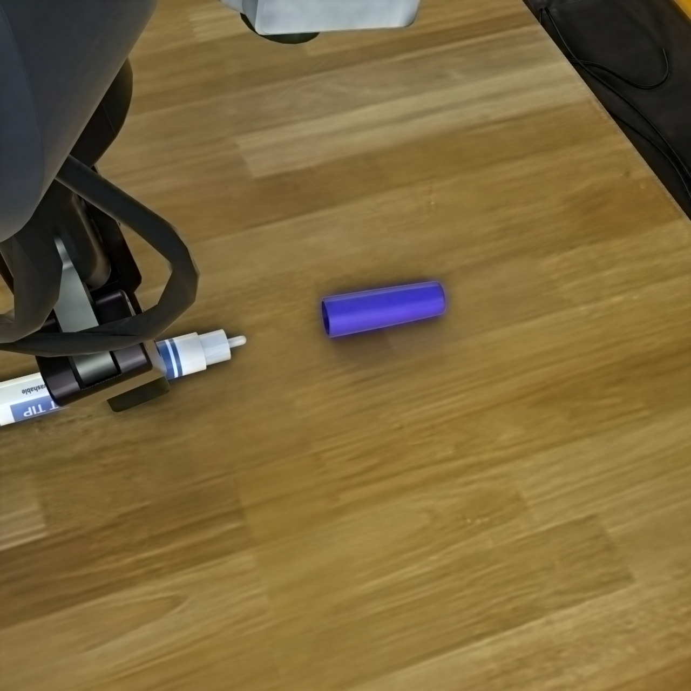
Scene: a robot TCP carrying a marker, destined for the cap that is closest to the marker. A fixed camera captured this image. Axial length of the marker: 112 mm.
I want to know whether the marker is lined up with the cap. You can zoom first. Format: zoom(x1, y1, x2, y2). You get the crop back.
zoom(160, 200, 380, 420)
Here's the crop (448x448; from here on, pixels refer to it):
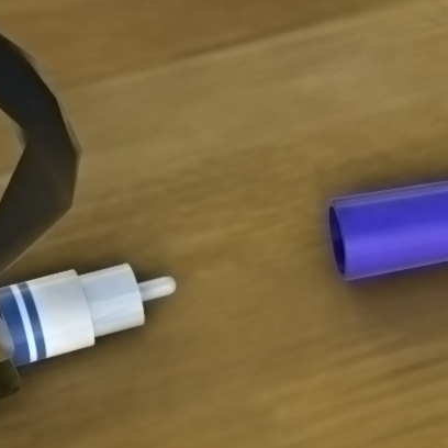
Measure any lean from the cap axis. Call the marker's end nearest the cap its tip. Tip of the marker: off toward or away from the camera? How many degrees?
Away, 6°
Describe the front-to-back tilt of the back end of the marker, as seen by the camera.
Leaning toward the camera
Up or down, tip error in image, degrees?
Up 5°
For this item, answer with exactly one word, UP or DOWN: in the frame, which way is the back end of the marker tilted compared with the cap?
DOWN
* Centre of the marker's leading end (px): [176, 283]
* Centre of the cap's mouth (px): [337, 239]
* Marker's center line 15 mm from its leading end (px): [95, 304]
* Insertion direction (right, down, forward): [0.97, -0.18, 0.16]
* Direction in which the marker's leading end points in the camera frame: [0.93, -0.26, 0.26]
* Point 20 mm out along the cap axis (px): [229, 259]
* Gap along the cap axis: 30.2 mm
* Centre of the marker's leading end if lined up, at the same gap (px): [174, 268]
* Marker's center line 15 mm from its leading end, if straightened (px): [93, 297]
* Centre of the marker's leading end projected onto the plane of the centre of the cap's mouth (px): [338, 254]
